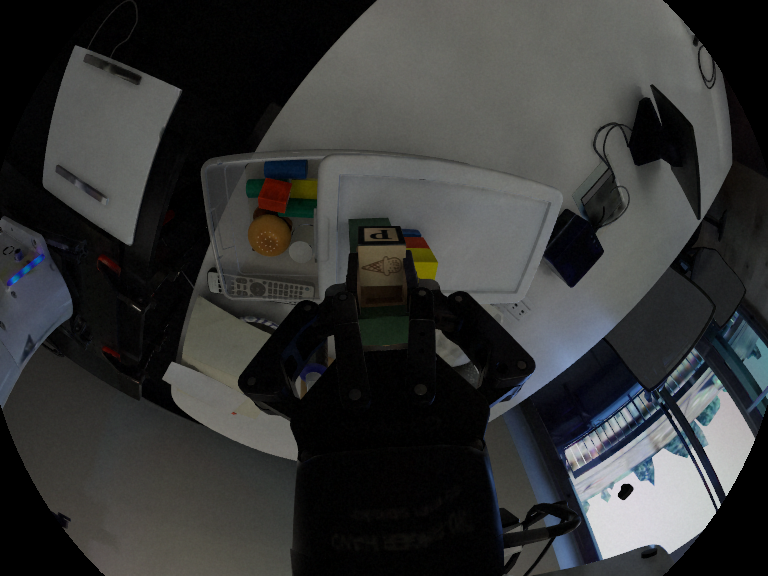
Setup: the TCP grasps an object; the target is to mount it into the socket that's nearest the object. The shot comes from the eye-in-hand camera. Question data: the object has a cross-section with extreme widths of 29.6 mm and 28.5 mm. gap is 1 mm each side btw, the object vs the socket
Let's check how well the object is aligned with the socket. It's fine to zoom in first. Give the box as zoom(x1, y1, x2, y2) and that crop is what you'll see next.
zoom(320, 230, 430, 340)
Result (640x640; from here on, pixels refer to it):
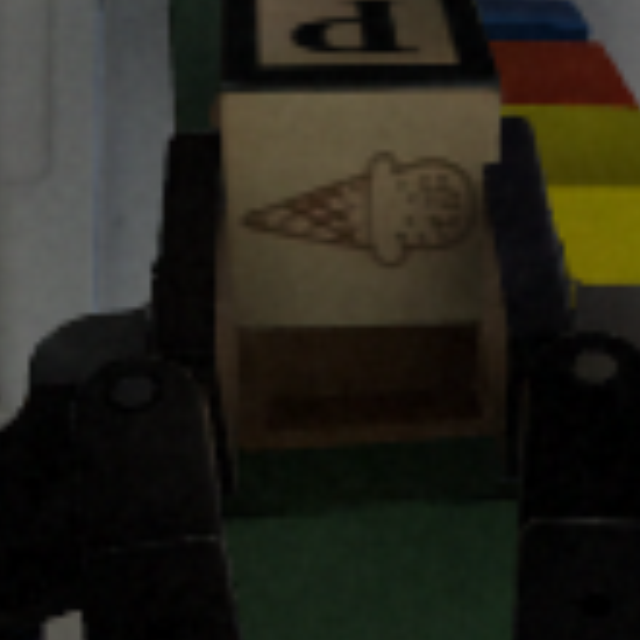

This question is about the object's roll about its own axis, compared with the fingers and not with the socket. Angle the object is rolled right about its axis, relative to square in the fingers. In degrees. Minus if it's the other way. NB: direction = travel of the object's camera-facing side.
2

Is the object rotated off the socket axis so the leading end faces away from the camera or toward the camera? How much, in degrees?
0 deg

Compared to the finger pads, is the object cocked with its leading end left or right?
left

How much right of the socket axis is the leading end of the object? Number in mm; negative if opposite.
-4.0

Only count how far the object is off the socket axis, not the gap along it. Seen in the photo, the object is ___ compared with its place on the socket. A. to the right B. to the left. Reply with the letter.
B

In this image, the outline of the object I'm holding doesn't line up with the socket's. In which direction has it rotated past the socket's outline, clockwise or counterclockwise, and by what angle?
Clockwise, 4°.

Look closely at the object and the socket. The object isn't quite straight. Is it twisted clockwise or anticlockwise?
clockwise
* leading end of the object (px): (351, 260)
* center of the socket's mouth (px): (382, 348)
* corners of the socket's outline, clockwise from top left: (247, 288), (483, 274), (531, 414), (266, 432)
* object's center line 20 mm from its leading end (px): (353, 112)
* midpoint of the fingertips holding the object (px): (352, 192)
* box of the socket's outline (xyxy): [247, 274, 531, 432]
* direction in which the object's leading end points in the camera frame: [-0.02, 0.81, 0.58]
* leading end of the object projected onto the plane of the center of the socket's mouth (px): (350, 348)
